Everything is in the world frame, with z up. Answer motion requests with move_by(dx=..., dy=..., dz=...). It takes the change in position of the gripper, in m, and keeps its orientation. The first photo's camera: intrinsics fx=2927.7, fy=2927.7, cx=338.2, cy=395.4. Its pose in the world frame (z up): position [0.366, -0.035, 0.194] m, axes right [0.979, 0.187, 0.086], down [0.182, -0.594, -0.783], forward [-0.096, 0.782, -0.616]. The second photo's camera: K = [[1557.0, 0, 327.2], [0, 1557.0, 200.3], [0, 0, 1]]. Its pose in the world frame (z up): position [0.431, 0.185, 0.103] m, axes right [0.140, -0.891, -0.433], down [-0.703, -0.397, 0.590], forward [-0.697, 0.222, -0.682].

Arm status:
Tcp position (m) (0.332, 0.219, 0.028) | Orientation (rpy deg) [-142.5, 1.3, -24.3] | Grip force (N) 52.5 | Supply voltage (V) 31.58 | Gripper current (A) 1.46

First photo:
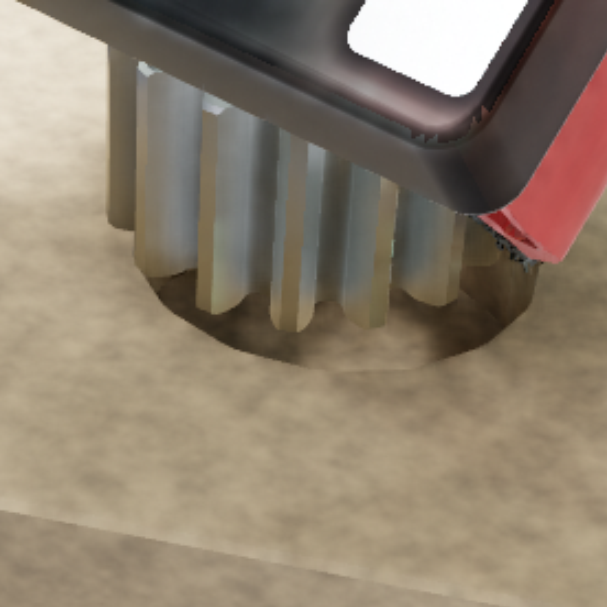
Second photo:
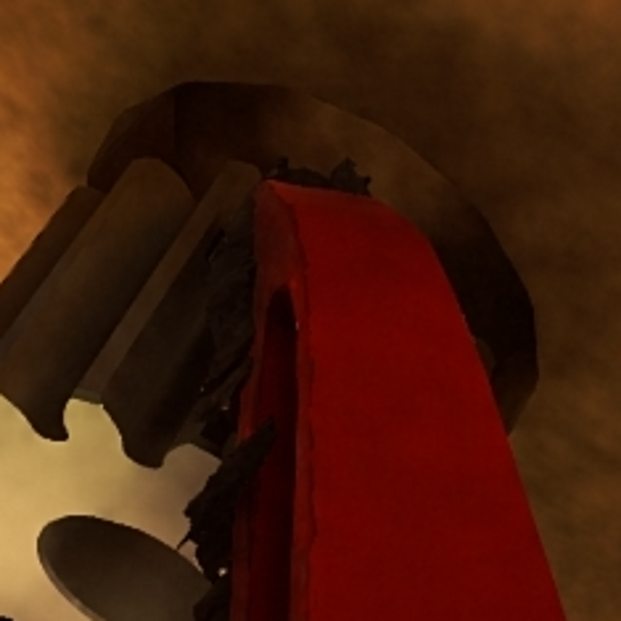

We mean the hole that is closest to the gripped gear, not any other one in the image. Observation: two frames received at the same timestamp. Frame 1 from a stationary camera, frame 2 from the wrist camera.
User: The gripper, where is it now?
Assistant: (0.332, 0.219, 0.028)

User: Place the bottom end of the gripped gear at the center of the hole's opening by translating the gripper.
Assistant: move_by(dx=0.003, dy=-0.001, dz=-0.004)
